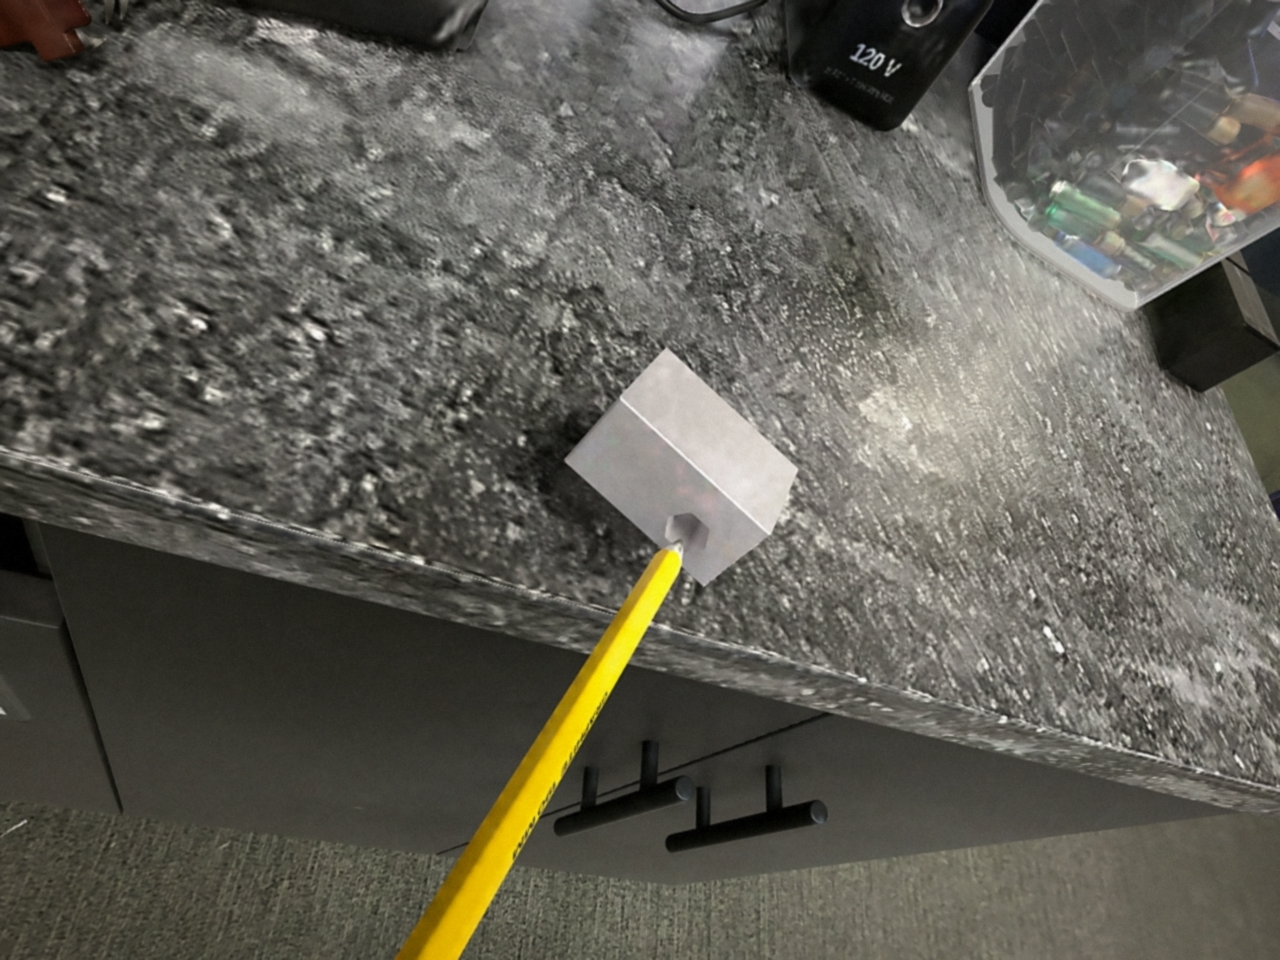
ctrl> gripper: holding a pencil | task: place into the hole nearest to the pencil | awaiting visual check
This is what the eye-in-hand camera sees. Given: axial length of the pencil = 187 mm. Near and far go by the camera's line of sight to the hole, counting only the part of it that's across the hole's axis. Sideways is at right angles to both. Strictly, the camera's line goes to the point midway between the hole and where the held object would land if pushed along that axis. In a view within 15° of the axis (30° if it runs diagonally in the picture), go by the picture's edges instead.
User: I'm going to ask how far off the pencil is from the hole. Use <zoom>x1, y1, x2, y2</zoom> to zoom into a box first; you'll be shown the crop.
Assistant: <zoom>600, 490, 750, 640</zoom>
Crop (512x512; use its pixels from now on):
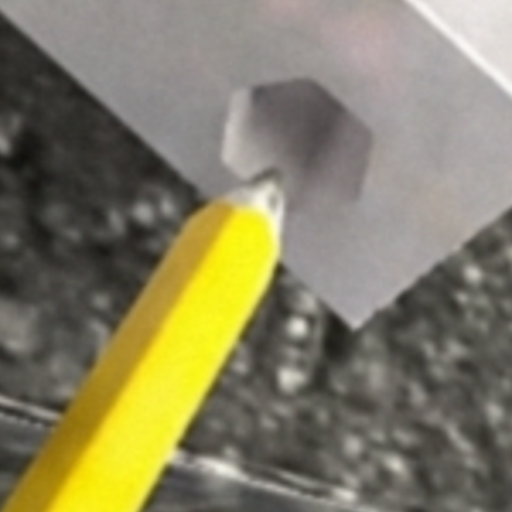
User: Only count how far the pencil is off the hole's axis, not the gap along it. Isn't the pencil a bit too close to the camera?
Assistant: Yes
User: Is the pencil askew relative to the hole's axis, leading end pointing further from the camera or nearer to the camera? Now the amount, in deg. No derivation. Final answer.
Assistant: 5° further
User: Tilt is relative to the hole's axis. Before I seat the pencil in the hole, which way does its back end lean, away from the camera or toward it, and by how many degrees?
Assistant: Toward the camera, by 5 degrees.
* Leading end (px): (274, 175)
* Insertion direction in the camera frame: [0.36, -0.49, 0.80]
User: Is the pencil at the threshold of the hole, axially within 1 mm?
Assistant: No
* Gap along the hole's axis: 7.0 mm
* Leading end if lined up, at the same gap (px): (268, 194)
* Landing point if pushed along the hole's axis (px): (302, 127)
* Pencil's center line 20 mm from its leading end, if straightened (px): (185, 327)
